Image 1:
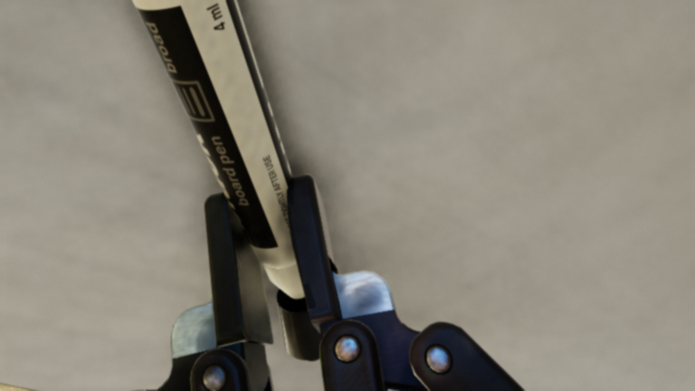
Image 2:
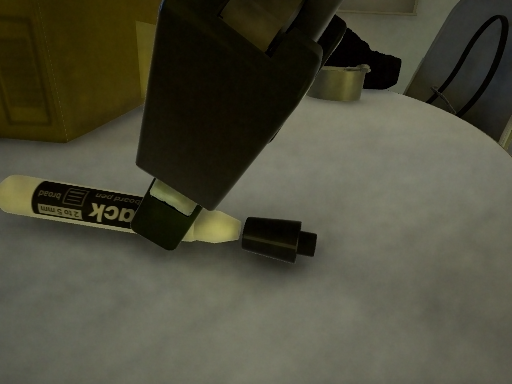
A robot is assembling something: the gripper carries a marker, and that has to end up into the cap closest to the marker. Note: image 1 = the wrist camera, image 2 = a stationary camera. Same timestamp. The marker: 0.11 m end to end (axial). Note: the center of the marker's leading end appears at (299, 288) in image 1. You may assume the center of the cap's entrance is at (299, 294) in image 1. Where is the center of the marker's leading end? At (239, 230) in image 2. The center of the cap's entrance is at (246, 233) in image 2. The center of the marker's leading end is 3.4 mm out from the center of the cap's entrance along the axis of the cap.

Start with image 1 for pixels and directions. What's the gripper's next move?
Tilt the marker's back end 5° to the right, pivoting on its leading end. Then push it straight in.
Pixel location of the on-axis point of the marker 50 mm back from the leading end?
(250, 164)
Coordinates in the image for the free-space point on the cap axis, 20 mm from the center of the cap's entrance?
(288, 250)
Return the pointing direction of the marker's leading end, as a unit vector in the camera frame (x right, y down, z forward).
[0.17, 0.73, 0.66]
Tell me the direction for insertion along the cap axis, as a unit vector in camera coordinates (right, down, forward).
[0.10, 0.77, 0.63]
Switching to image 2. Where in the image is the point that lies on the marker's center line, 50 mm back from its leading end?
(132, 213)
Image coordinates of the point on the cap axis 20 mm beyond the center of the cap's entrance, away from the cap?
(204, 225)
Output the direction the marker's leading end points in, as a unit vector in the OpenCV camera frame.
[0.98, 0.15, -0.09]
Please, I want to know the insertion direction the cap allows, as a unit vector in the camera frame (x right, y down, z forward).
[0.97, 0.15, -0.18]
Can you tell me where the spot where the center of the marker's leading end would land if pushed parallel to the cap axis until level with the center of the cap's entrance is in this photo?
(247, 232)
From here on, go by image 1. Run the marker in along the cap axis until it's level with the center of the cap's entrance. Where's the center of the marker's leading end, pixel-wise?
(301, 295)
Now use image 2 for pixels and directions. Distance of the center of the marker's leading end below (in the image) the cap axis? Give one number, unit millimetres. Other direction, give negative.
-0.6
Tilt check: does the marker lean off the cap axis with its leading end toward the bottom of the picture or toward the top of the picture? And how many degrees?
Up, 1°
